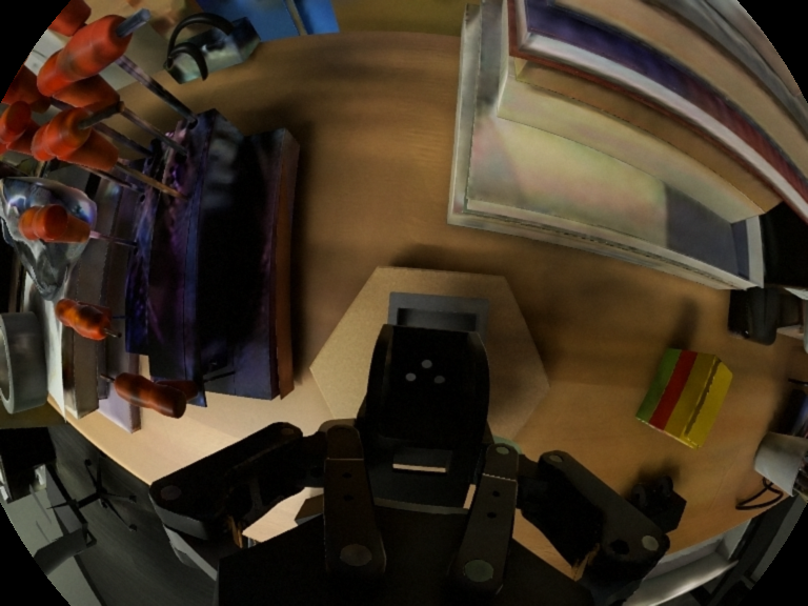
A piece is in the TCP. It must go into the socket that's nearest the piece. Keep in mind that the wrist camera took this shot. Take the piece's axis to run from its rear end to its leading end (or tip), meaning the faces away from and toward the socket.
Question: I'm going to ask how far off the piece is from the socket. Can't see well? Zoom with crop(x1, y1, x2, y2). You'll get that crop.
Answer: crop(320, 260, 590, 530)
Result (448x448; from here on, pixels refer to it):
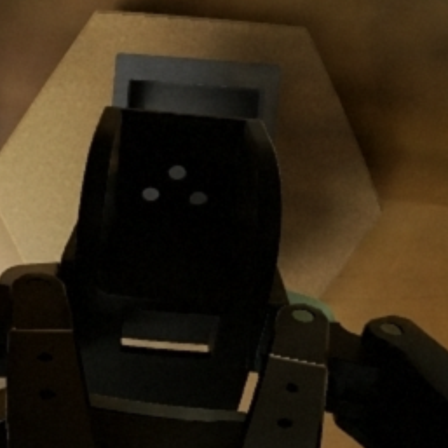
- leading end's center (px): [169, 238]
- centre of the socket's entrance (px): [186, 202]
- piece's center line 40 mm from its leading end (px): [165, 320]
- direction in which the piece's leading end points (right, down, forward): [0.07, -0.20, 0.98]

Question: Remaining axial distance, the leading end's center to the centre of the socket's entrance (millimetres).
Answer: Unclear from nearly end-on: probably 23 to 43 mm. A side view would help.

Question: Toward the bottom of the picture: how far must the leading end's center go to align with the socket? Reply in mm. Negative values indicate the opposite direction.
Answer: -5

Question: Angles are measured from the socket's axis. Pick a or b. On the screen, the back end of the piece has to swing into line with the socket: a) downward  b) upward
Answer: b

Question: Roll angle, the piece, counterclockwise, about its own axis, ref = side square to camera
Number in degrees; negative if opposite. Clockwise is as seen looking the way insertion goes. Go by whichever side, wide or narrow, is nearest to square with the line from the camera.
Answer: -4
